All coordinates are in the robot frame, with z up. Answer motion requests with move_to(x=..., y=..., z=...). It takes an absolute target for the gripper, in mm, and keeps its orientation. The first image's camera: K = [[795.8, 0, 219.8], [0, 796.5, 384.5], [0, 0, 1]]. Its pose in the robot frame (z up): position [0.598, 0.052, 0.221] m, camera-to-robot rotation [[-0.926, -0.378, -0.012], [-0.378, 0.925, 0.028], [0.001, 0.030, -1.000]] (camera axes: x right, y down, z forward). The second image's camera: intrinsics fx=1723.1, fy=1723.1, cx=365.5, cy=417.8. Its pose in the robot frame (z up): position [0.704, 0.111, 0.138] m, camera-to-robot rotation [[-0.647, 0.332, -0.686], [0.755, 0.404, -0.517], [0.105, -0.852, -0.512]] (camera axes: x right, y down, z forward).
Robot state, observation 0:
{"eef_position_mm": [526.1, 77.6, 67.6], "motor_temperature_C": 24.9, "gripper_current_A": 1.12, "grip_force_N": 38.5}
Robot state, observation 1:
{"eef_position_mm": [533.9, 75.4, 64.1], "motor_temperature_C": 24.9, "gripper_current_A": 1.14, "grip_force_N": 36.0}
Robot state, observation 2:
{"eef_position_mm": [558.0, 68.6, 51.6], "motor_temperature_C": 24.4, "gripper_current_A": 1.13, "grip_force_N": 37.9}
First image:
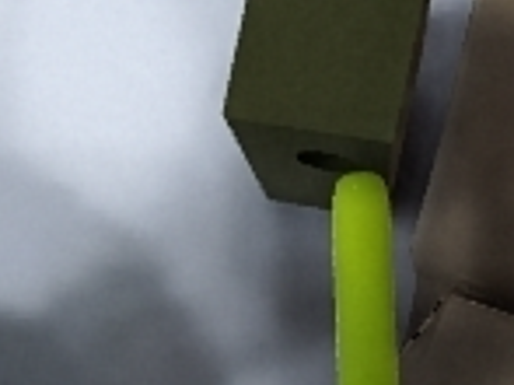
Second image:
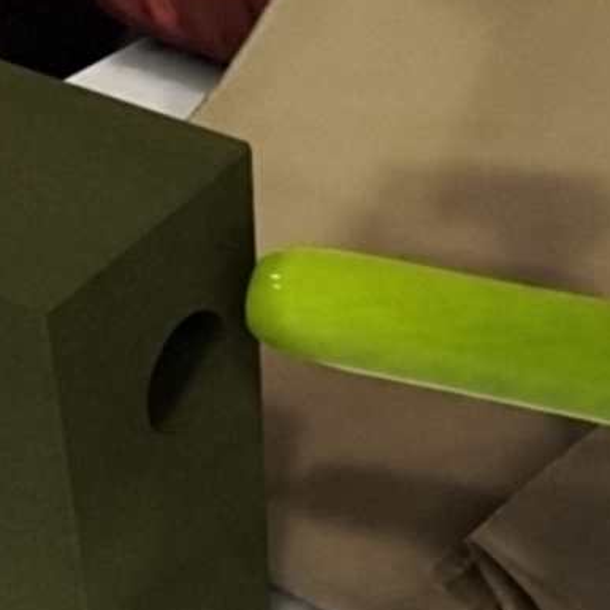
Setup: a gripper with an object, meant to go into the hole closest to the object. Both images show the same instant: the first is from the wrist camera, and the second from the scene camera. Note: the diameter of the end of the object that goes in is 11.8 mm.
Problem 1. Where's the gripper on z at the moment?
51.6
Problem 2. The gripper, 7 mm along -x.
move_to(x=551.0, y=68.6, z=51.6)
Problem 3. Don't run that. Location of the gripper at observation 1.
[533.9, 75.4, 64.1]
